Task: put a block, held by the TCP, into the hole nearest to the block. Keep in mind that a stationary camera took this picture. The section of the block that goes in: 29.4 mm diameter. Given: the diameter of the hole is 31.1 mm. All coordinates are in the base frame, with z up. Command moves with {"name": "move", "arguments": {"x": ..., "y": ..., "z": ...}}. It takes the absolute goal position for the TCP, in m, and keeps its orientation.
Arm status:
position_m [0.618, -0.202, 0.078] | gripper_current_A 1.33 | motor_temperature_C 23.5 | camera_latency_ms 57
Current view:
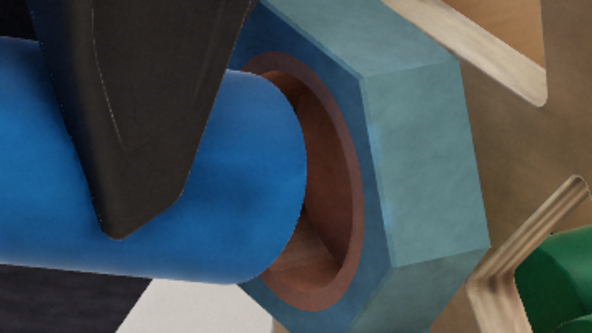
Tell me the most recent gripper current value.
1.33 A
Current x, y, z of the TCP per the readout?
[0.618, -0.202, 0.078]
